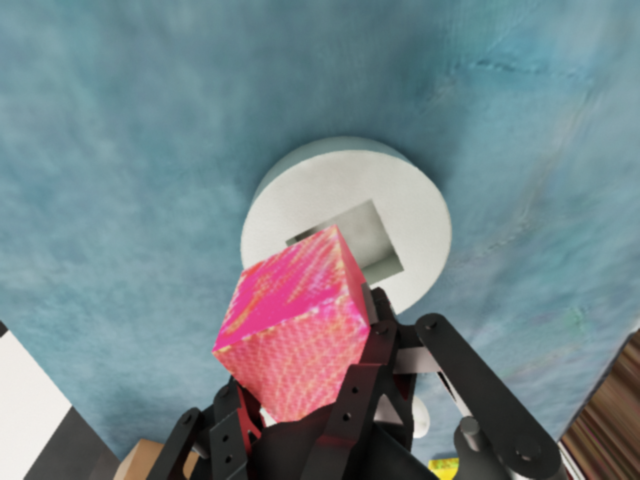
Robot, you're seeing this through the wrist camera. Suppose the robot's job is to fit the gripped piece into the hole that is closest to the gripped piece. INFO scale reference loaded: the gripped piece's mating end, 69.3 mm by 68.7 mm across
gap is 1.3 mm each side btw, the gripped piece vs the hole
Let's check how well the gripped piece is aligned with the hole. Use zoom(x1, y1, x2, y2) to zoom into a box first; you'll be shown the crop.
zoom(180, 120, 510, 450)
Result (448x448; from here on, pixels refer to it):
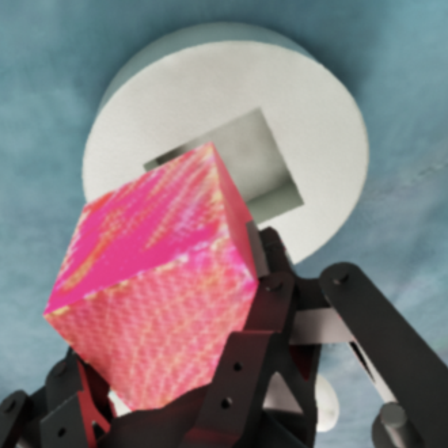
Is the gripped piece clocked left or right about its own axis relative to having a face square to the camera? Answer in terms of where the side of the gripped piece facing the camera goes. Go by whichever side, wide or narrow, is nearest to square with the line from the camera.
Left
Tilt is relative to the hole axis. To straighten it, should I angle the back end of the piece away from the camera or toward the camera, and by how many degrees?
Away from the camera, 5 degrees
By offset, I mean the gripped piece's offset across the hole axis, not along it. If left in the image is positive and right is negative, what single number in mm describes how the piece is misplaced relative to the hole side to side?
+27.6 mm
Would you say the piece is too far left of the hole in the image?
Yes
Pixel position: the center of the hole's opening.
(227, 185)
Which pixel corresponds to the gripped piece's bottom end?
(180, 227)
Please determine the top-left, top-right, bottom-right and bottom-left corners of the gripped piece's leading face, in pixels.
(82, 203), (211, 139), (271, 249), (155, 299)
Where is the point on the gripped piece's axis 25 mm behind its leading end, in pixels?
(181, 260)
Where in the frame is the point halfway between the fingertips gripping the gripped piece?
(182, 273)
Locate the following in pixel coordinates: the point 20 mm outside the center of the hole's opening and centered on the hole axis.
(232, 206)
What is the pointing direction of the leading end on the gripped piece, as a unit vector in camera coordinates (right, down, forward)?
[-0.03, -0.43, 0.90]
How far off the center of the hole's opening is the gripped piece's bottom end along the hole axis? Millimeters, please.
34.2 mm
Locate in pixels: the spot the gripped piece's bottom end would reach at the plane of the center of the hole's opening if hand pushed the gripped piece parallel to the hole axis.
(178, 188)
